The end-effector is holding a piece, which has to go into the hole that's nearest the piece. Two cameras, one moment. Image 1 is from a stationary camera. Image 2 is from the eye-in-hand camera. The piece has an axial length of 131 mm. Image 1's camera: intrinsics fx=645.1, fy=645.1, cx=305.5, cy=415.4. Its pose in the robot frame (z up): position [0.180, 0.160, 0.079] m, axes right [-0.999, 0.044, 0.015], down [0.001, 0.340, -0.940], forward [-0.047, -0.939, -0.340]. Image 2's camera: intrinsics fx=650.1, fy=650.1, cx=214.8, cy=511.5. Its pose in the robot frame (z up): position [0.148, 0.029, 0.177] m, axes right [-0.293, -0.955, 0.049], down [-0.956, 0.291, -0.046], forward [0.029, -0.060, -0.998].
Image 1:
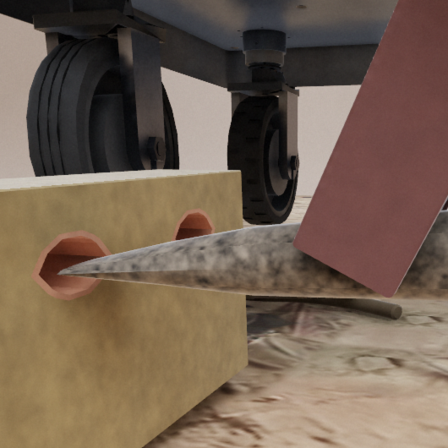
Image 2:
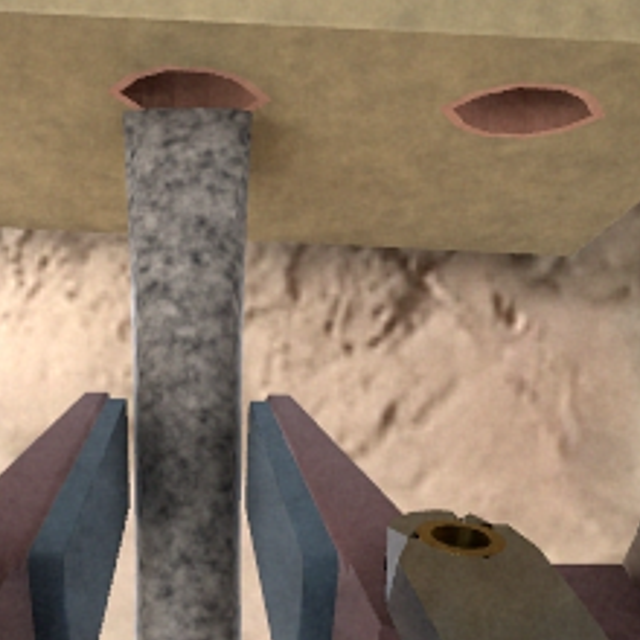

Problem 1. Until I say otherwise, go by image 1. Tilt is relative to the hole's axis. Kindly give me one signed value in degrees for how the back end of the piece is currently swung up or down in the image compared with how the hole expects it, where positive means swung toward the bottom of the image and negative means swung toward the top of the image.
-4°
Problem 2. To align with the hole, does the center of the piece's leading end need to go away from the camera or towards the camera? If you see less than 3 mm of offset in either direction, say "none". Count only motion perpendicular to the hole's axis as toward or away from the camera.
none
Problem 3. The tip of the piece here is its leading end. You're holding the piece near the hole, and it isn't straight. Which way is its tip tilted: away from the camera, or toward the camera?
toward
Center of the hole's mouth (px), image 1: x=75, y=265
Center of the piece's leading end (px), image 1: x=86, y=265
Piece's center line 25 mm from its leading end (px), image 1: x=184, y=262
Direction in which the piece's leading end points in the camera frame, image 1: [-0.97, -0.03, 0.25]
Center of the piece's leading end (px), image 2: x=187, y=111
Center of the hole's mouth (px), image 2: x=189, y=95
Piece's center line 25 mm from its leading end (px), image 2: x=187, y=239
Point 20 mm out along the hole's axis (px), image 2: x=183, y=200
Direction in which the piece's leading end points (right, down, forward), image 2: [-0.01, -0.99, 0.11]
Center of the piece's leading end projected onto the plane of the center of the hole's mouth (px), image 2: x=188, y=95
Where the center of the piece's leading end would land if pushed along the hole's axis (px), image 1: x=74, y=264
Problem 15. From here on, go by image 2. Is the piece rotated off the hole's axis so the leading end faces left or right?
Left
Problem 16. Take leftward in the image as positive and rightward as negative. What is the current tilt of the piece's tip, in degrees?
3°
